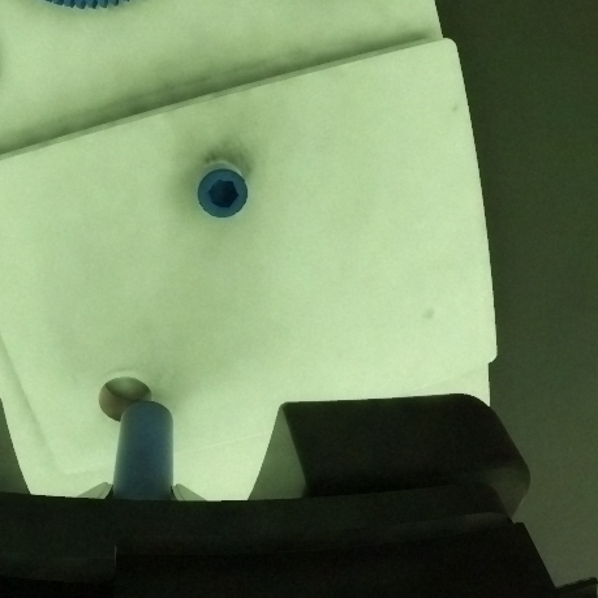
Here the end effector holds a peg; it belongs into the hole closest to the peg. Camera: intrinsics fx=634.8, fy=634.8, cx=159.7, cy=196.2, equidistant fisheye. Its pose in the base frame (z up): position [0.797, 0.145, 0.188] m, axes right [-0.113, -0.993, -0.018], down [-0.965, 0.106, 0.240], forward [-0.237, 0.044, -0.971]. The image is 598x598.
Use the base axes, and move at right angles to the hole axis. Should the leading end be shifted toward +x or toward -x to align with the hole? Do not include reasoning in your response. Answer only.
+x

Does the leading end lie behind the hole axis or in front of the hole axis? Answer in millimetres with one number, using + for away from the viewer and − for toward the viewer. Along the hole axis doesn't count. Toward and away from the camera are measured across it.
3

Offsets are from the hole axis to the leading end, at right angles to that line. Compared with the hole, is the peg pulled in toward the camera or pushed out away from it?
Pushed out

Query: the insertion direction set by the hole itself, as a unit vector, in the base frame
[0.00, 0.00, -1.00]

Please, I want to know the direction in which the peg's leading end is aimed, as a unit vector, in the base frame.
[-0.02, 0.00, -1.00]
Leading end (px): [147, 421]
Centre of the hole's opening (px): [125, 400]
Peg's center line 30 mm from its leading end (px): [143, 482]
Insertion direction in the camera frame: [0.02, -0.24, 0.97]
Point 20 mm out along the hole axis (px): [121, 437]
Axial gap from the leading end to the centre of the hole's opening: 6 mm
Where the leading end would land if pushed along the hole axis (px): [147, 411]
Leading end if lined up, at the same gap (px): [124, 410]
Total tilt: 1°
